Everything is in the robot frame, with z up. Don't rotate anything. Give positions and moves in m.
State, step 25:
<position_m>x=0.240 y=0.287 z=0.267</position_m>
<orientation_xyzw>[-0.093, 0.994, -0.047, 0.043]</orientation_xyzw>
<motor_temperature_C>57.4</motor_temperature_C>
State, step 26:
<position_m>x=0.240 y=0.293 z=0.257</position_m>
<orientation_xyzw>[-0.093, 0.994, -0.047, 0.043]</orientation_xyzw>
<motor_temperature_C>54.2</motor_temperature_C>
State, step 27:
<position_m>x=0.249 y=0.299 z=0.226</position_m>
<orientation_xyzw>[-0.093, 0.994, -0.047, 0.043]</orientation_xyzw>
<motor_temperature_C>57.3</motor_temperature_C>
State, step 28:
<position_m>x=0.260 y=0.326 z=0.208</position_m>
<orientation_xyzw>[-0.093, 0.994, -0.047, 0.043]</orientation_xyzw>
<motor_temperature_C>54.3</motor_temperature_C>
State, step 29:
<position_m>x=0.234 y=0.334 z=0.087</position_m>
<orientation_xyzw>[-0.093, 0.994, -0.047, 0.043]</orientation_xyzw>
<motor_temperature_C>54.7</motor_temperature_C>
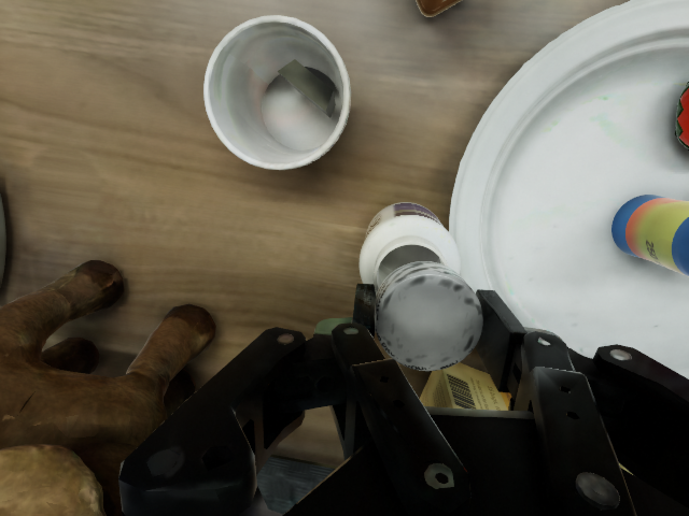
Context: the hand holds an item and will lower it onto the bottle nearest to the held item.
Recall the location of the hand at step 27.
x=0.249 y=0.299 z=0.226
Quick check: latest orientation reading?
[-0.093, 0.994, -0.047, 0.043]
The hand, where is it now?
x=0.234 y=0.334 z=0.087
